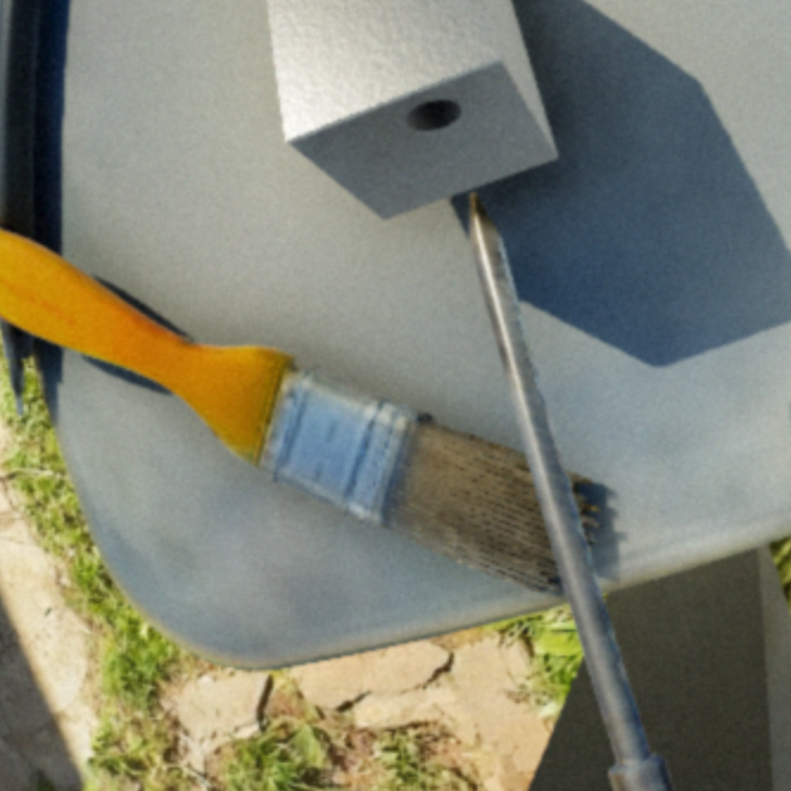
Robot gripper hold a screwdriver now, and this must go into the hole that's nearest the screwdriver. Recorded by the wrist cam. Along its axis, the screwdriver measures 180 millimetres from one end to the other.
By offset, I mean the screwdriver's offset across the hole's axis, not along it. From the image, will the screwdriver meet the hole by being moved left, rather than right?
Yes

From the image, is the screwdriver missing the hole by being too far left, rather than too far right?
No

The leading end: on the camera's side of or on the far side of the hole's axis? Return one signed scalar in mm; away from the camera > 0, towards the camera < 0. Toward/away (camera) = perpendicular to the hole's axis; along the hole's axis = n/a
-2.9

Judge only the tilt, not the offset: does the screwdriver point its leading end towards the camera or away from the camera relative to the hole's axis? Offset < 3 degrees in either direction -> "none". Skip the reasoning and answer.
none
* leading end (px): (473, 194)
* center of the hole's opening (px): (433, 115)
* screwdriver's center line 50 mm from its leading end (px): (560, 525)

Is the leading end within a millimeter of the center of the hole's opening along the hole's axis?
no
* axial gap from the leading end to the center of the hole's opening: 16.3 mm
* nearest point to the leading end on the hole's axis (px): (455, 206)
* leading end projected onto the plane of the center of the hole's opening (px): (450, 102)
